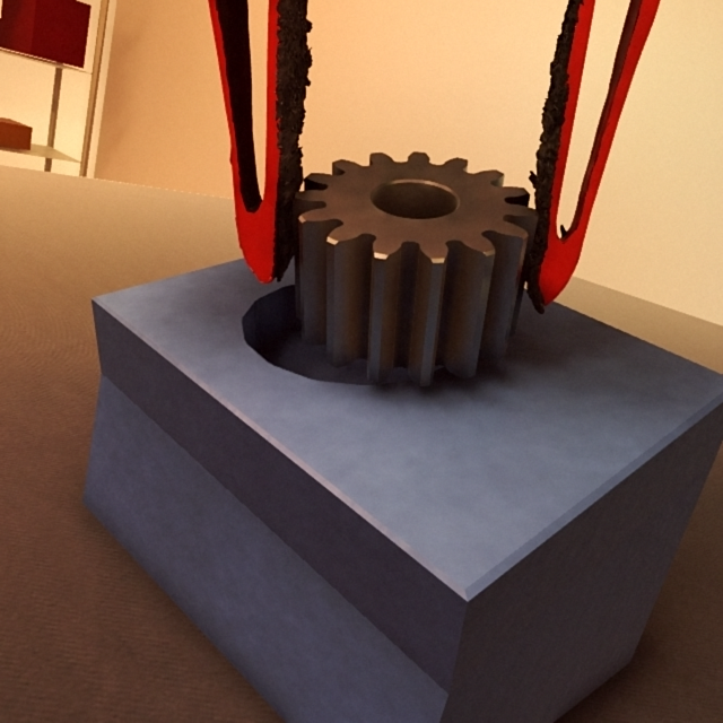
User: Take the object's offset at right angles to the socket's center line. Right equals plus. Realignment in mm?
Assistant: -10 mm
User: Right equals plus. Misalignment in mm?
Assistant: 10 mm
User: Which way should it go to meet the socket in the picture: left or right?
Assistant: Left
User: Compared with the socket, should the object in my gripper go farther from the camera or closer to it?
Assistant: It should go farther from the camera.
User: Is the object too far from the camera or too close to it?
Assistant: Too close to the camera, by 2 mm.
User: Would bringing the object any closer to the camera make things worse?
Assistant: Yes
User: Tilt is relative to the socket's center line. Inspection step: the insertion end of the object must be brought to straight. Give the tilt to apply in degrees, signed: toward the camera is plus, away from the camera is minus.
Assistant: 7°
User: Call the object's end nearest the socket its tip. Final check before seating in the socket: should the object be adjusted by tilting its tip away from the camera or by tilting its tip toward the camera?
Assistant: It should be adjusted by tilting its tip 7° toward the camera.
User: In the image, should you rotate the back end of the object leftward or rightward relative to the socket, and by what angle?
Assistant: Rightward, 2°
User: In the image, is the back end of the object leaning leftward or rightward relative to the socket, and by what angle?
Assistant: Leftward, 2°
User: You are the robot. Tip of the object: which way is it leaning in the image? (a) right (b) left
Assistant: a
